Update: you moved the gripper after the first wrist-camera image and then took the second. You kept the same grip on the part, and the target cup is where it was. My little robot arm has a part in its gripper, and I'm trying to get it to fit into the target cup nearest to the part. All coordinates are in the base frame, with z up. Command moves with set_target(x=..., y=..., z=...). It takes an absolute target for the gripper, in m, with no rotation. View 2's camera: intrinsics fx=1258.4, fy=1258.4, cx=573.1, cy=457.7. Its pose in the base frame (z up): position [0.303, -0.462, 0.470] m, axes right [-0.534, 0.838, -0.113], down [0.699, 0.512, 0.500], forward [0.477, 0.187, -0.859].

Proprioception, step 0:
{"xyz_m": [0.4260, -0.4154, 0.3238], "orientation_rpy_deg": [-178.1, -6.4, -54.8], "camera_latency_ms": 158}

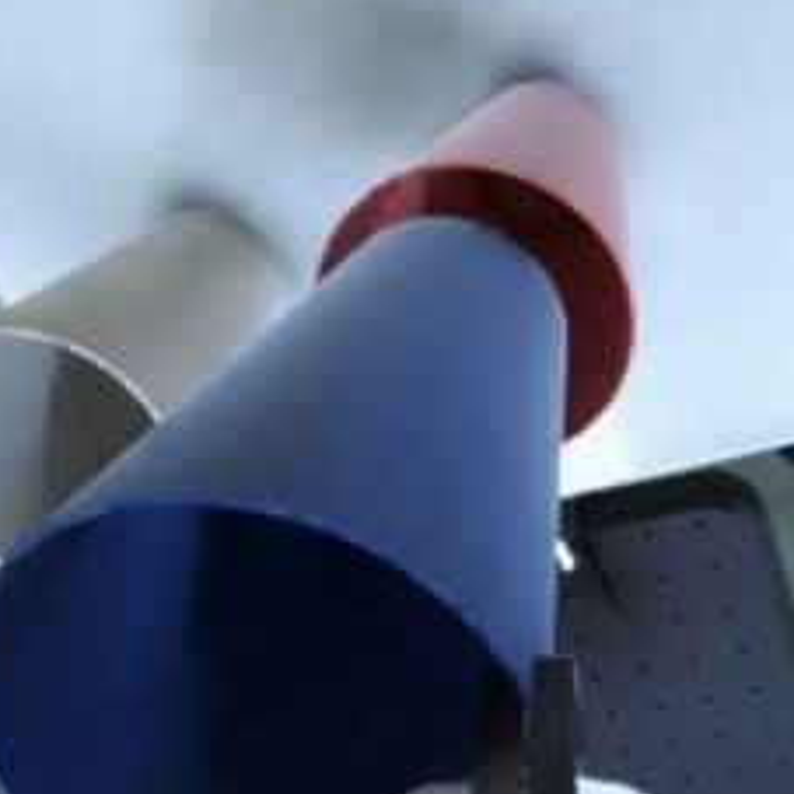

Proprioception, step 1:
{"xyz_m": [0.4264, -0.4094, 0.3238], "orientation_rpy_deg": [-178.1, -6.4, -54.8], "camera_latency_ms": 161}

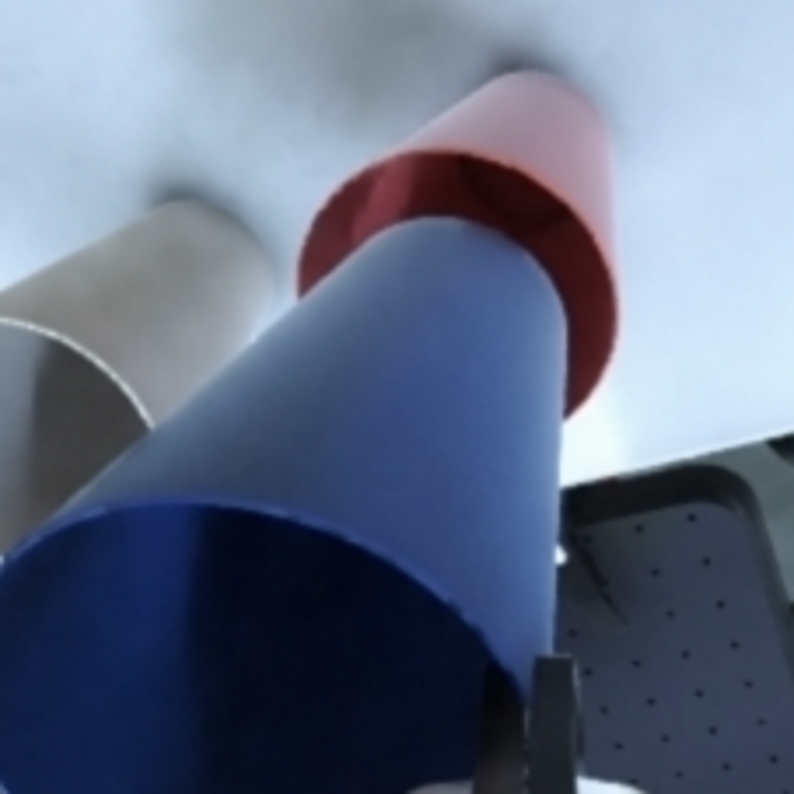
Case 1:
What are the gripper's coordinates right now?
[0.4264, -0.4094, 0.3238]

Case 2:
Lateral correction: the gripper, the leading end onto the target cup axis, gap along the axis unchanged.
set_target(x=0.4346, y=-0.4092, z=0.3238)

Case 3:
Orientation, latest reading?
[-178.1, -6.4, -54.8]

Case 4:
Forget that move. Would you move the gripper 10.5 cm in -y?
set_target(x=0.4264, y=-0.5144, z=0.3238)
